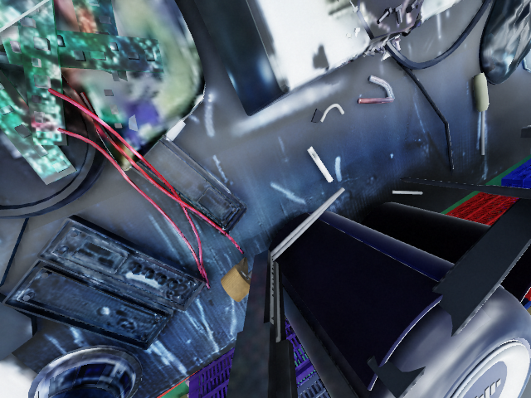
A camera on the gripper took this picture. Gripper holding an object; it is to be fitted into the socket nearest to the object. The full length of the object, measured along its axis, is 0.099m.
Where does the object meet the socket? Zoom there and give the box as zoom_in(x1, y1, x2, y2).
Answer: zoom_in(200, 220, 300, 320)
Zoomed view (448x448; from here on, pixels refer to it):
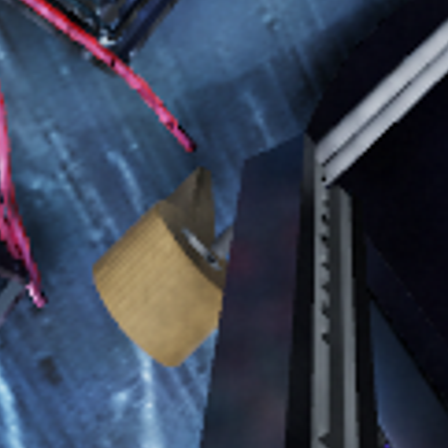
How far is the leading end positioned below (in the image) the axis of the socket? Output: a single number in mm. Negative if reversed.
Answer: 3.5
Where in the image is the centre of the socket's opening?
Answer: x=201, y=249
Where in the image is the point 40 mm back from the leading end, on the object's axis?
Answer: x=392, y=96
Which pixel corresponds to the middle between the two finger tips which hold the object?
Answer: x=303, y=185
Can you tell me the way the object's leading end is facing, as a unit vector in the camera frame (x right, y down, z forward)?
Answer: [-0.73, 0.69, -0.02]
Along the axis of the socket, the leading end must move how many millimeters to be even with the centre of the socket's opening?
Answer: 1.4 mm
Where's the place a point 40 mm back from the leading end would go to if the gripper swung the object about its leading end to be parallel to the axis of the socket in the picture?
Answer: x=389, y=92
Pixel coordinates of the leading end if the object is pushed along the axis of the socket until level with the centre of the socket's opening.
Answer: x=217, y=263
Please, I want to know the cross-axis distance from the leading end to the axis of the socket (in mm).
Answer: 4.1 mm
